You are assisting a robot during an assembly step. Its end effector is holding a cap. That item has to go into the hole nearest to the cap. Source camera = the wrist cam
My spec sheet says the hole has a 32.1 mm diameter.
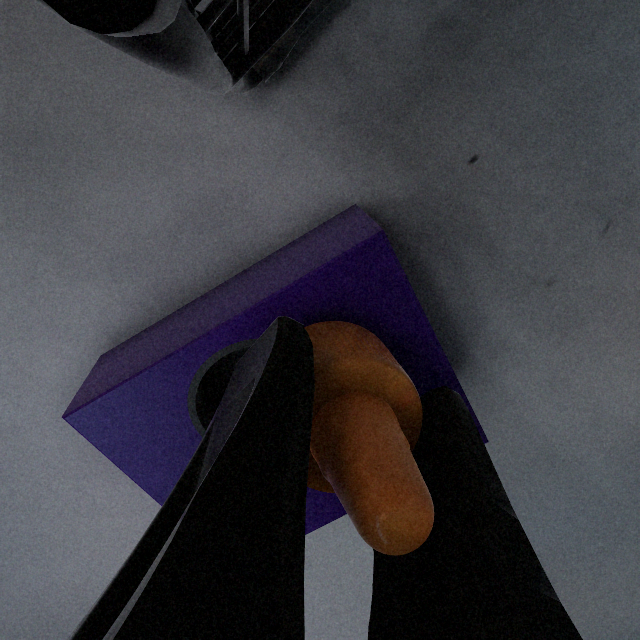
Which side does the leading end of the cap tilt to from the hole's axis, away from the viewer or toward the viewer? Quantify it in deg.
6 degrees away
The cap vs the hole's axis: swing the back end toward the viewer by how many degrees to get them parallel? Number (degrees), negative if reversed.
-6
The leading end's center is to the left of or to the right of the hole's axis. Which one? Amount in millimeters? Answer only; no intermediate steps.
16 mm right
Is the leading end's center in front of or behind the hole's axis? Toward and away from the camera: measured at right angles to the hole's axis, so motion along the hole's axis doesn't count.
In front
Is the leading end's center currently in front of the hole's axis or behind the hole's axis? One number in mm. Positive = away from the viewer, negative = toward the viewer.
-6
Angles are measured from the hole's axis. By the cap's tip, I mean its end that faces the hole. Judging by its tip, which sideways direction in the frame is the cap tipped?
Left
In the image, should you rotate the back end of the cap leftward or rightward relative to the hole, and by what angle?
Leftward, 5°
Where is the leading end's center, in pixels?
(328, 384)
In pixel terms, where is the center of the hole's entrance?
(263, 403)
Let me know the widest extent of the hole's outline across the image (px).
133
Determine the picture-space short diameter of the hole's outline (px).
108
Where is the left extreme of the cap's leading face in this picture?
(260, 397)
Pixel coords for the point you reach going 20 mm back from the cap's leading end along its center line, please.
(352, 431)
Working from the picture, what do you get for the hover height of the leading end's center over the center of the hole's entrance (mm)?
4
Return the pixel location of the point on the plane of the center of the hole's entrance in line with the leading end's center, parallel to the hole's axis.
(325, 373)
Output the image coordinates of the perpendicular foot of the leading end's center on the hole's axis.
(263, 414)
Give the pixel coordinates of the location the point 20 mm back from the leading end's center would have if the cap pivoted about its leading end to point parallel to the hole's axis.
(343, 442)
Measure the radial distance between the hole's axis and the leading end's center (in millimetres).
17
